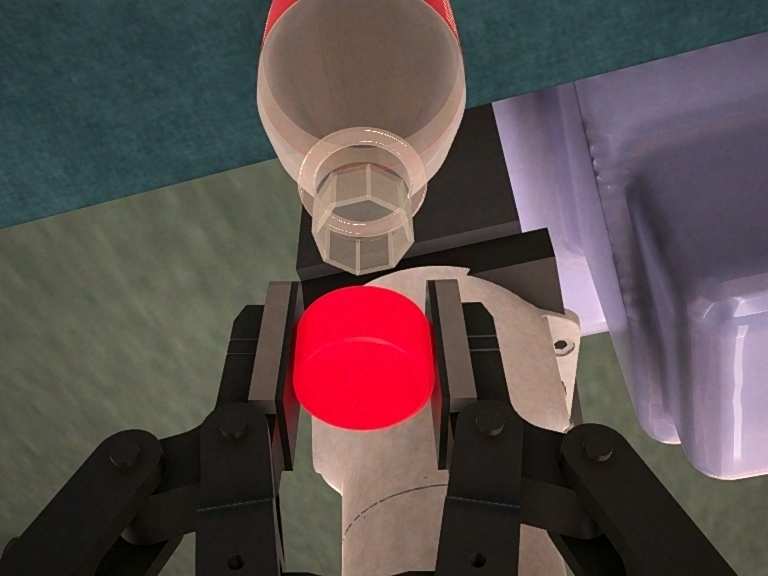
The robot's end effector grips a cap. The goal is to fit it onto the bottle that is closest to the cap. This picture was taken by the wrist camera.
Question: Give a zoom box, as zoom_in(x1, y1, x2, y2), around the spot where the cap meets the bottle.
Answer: zoom_in(190, 190, 530, 530)
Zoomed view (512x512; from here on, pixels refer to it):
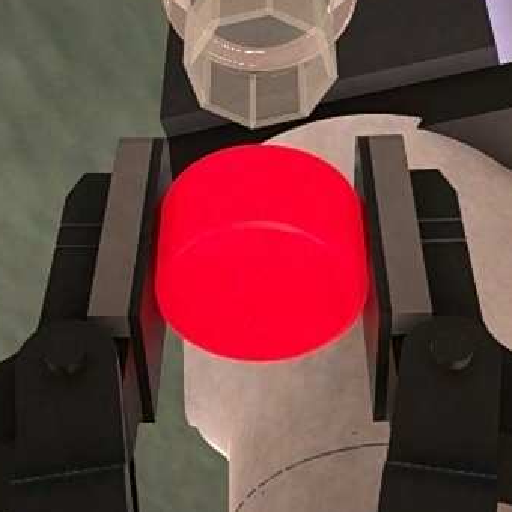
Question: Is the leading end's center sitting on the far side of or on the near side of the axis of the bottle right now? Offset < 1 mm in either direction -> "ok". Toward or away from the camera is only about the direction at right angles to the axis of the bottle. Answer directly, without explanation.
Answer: far side
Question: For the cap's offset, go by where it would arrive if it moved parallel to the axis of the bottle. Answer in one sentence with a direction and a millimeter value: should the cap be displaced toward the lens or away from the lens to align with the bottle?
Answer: It should be displaced 9.3 mm toward the lens.
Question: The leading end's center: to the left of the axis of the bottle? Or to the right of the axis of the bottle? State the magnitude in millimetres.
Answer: right, 0.2 mm
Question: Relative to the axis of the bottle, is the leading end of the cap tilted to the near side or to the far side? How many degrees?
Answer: 0°
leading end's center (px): [261, 214]
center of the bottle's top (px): [260, 70]
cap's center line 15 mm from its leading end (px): [262, 290]
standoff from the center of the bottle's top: 22.4 mm
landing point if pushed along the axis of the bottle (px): [261, 116]
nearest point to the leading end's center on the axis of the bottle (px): [260, 167]
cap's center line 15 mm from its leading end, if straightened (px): [261, 290]
